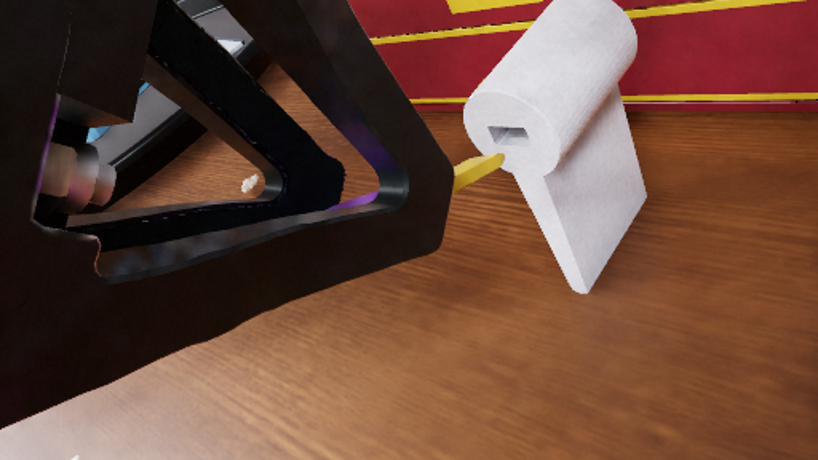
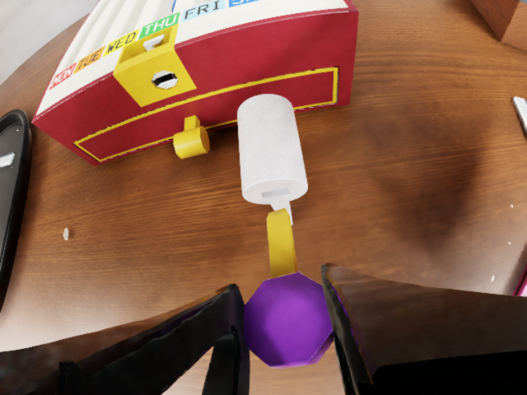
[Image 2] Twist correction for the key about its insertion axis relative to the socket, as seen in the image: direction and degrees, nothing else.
clockwise 12°
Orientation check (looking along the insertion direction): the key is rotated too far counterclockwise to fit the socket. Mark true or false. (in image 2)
True
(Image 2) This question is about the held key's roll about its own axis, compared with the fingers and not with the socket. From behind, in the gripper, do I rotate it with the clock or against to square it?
with
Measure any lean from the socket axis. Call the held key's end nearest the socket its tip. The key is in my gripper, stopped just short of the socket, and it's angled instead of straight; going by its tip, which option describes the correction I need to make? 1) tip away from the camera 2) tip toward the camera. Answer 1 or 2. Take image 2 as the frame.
2
